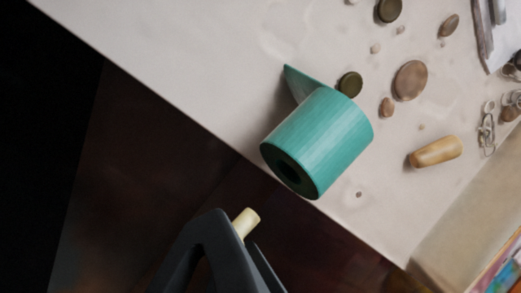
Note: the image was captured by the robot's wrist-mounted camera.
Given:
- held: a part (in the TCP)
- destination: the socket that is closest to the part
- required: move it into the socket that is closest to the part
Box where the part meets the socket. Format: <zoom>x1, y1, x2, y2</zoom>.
<zoom>210, 150, 330, 270</zoom>
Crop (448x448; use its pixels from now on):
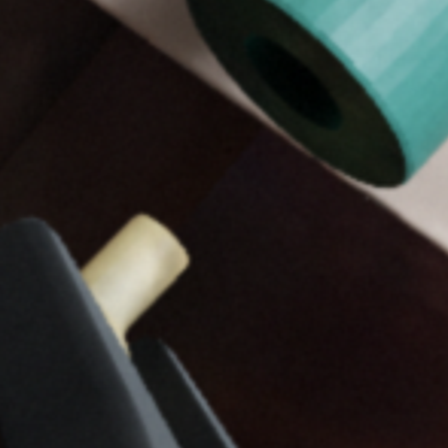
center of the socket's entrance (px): [292, 82]
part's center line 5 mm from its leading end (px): [127, 274]
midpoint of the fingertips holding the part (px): [42, 311]
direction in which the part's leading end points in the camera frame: [0.68, -0.66, 0.33]
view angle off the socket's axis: 72°
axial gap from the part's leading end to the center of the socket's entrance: 0.0179 m
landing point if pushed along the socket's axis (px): [295, 103]
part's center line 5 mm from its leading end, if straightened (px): [127, 275]

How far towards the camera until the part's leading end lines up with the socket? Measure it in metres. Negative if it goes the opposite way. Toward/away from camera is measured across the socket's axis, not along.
0.0040

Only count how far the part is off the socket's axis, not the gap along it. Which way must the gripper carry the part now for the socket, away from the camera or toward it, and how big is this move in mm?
Toward the camera, 4.0 mm.
